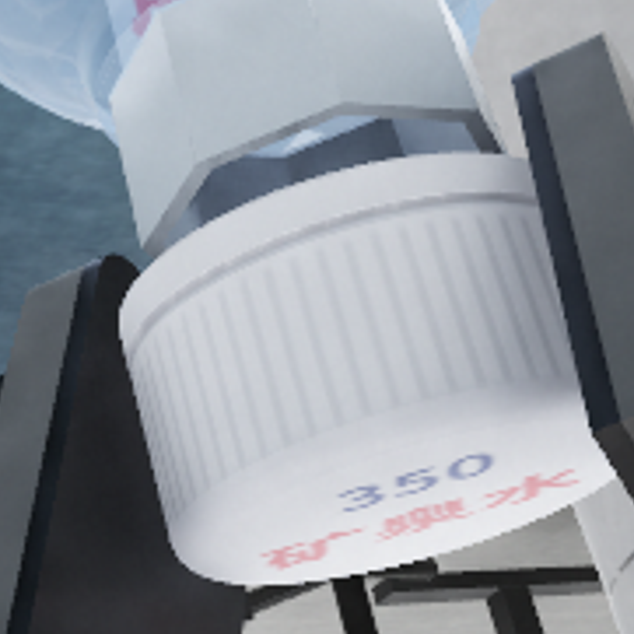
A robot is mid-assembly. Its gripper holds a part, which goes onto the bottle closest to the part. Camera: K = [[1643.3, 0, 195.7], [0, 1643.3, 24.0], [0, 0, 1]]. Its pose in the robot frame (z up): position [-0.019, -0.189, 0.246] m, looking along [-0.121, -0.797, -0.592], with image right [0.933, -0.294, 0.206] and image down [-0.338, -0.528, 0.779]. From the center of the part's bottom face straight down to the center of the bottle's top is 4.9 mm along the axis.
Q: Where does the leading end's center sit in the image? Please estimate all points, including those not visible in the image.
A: (349, 269)
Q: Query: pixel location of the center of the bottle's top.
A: (332, 211)
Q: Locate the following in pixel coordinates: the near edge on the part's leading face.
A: (320, 173)
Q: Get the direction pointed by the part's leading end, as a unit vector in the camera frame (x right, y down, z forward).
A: [-0.23, -0.82, 0.52]
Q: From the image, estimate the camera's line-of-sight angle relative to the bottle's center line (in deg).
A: 61°
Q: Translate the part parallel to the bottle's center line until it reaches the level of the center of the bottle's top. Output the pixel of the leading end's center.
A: (331, 210)
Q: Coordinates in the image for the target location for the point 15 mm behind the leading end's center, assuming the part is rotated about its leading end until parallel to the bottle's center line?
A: (409, 471)
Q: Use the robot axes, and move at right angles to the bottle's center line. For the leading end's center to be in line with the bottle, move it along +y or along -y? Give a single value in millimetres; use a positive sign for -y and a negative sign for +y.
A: 0.2
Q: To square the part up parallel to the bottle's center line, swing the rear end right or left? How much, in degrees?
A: 0°
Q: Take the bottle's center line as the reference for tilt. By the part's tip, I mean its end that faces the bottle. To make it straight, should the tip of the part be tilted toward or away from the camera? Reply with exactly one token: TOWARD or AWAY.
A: AWAY
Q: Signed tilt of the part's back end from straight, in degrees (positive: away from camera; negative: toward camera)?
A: +5°
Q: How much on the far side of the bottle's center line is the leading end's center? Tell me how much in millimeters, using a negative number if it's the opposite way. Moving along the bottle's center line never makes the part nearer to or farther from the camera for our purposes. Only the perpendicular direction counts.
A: -0.2
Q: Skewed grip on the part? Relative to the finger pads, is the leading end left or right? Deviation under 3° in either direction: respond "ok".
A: ok
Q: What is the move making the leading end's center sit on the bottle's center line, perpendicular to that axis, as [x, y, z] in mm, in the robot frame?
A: [0.0, -0.2, 0.0]
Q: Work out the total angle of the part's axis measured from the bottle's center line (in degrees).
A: 5°
